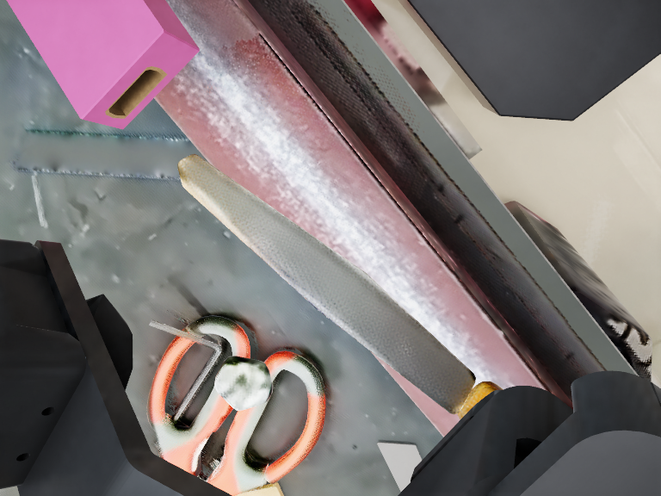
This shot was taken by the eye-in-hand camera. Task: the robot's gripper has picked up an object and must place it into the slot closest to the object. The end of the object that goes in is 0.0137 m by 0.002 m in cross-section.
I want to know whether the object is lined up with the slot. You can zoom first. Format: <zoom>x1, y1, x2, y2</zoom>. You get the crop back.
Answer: <zoom>0, 70, 390, 460</zoom>
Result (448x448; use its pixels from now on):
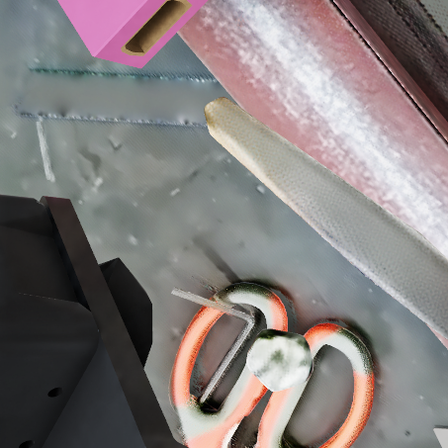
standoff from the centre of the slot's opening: 25.1 mm
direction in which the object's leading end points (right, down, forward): [-0.77, -0.62, 0.17]
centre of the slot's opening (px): [156, 27]
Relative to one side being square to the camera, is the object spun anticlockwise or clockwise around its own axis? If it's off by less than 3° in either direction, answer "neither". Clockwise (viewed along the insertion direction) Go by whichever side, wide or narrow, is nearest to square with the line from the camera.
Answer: anticlockwise
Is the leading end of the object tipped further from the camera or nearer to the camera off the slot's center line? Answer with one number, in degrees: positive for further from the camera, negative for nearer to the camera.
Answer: 1
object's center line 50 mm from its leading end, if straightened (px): [311, 261]
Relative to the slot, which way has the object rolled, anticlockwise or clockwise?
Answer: clockwise
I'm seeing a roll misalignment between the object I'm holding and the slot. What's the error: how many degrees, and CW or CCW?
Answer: 10° CW
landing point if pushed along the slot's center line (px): [159, 30]
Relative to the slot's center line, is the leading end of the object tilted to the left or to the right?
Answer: left
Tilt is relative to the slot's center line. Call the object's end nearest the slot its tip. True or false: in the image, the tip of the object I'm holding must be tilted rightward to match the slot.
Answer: True
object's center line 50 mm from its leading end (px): [353, 224]
